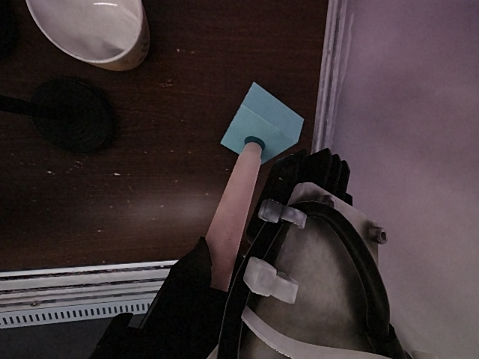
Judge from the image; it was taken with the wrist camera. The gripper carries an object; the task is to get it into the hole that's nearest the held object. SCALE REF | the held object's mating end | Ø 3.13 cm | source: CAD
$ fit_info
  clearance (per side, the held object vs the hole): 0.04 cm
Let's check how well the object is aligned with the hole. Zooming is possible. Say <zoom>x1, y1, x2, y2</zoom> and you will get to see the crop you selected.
<zoom>210, 130, 320, 240</zoom>
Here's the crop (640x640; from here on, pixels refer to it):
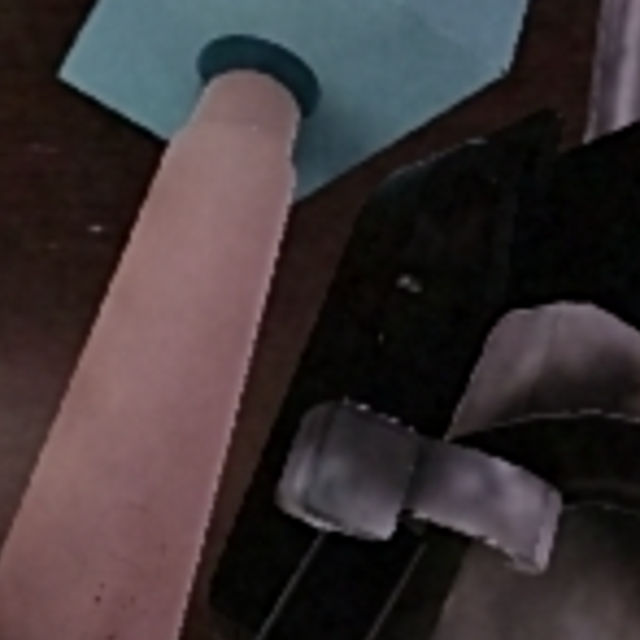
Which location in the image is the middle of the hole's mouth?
[257, 82]
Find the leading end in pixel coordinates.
[250, 106]
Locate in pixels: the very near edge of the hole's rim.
[274, 42]
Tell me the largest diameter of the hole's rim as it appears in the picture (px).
130 px
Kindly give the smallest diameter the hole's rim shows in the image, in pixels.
79 px
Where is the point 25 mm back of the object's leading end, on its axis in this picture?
[225, 181]
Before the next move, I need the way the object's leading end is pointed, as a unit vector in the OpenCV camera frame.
[0.28, -0.81, 0.51]
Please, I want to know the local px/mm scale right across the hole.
4.1
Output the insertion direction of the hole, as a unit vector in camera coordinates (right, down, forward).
[0.36, -0.86, 0.36]
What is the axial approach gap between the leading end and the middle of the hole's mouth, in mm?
5.1 mm
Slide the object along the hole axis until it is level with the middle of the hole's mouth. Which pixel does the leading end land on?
[257, 90]
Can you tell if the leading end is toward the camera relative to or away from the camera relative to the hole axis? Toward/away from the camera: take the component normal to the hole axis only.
Away
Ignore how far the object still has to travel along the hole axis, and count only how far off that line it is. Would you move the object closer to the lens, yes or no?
Yes
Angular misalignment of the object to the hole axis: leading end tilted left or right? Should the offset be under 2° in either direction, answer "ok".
Left
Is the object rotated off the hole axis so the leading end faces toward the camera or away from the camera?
Away
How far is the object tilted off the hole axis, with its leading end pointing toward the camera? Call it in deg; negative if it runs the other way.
-9.7
